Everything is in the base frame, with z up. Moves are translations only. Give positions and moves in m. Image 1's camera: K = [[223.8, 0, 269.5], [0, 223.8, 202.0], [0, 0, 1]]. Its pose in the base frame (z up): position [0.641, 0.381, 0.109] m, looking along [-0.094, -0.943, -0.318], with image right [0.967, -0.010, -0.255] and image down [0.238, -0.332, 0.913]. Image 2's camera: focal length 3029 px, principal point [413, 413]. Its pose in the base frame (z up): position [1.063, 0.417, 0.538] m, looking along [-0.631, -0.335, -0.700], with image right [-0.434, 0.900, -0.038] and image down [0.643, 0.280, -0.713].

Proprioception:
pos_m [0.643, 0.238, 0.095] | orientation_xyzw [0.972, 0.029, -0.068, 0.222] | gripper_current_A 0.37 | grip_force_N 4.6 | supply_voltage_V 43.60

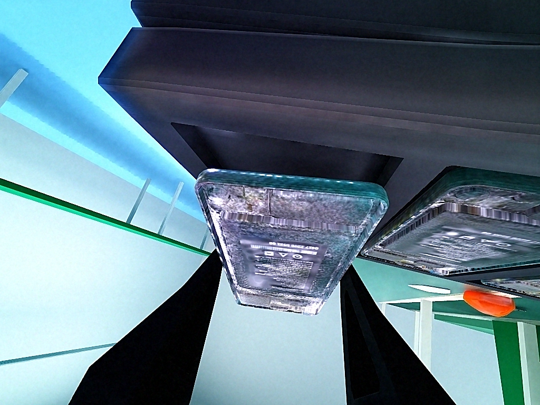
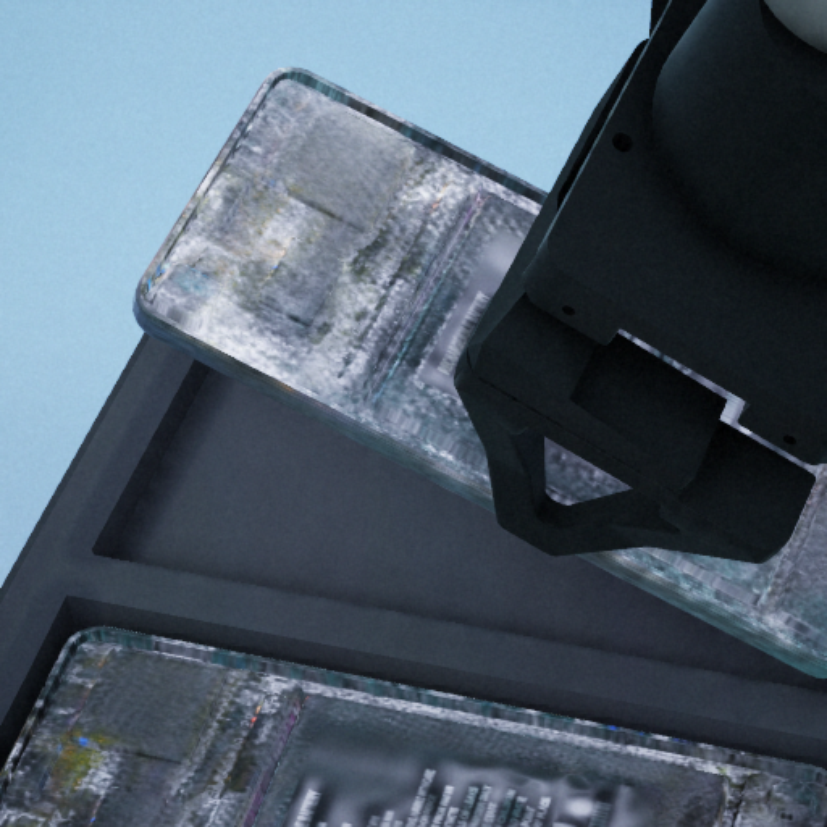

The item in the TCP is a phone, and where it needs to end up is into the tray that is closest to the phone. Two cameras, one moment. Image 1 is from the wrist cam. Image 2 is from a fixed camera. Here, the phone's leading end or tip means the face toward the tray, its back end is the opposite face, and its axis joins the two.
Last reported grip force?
4.6 N
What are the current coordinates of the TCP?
[0.643, 0.238, 0.095]
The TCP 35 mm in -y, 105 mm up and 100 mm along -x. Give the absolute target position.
[0.543, 0.203, 0.200]
